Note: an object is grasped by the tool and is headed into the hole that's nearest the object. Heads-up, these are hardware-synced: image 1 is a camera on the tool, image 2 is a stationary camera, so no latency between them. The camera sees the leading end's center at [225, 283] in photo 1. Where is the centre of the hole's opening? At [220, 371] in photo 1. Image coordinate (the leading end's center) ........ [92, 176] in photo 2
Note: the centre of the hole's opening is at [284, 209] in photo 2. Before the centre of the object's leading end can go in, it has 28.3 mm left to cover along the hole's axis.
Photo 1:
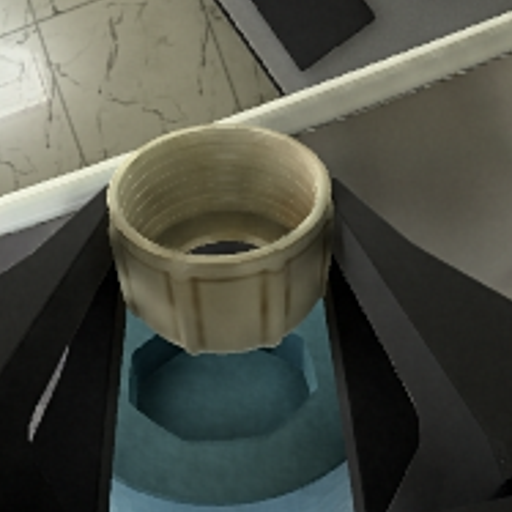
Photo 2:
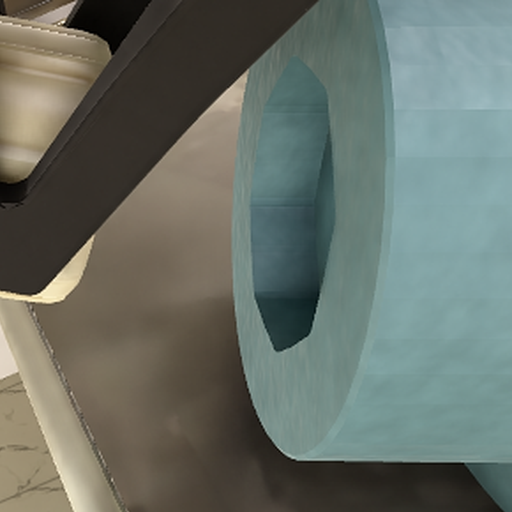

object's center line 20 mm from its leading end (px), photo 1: [219, 205]
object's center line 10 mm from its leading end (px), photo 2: [25, 165]
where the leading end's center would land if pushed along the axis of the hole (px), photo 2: [285, 176]
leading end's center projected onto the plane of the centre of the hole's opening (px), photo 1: [232, 383]
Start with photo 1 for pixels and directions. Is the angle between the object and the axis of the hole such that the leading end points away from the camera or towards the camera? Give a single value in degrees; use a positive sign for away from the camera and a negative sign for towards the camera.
10.6
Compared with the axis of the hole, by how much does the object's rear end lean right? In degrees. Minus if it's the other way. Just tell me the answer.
-0.7
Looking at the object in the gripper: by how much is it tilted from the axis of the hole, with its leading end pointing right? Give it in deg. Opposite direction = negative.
0.7
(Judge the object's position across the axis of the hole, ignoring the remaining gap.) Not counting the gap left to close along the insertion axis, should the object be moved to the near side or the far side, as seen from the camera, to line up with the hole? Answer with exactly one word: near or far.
far
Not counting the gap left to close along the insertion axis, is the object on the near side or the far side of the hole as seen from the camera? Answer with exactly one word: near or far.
near
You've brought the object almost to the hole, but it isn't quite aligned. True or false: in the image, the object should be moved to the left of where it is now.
True
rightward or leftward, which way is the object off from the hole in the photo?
rightward
